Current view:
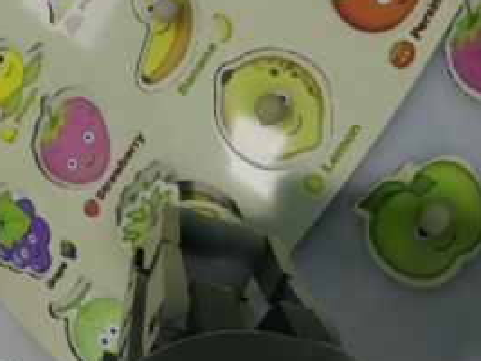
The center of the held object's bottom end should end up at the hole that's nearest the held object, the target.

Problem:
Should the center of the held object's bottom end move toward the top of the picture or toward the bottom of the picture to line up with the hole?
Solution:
Up
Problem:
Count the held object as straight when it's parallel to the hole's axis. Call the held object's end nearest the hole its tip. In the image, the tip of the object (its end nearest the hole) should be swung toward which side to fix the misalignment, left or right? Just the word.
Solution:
right
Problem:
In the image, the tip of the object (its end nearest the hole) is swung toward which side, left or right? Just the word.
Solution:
left
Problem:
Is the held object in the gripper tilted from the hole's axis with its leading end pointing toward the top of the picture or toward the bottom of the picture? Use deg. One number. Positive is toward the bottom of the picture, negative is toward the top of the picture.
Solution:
-1
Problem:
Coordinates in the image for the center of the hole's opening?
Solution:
[178, 226]
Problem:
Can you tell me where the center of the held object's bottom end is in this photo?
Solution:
[186, 245]
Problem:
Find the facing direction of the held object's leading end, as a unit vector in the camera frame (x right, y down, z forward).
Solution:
[0.27, 0.06, 0.96]
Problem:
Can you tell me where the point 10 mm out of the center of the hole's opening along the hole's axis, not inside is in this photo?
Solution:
[170, 231]
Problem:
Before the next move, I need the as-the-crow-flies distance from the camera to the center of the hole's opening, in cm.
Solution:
20.0 cm
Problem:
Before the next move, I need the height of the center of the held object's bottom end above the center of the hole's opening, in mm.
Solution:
5.4 mm
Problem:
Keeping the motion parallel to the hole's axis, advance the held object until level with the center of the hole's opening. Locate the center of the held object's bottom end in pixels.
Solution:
[190, 243]
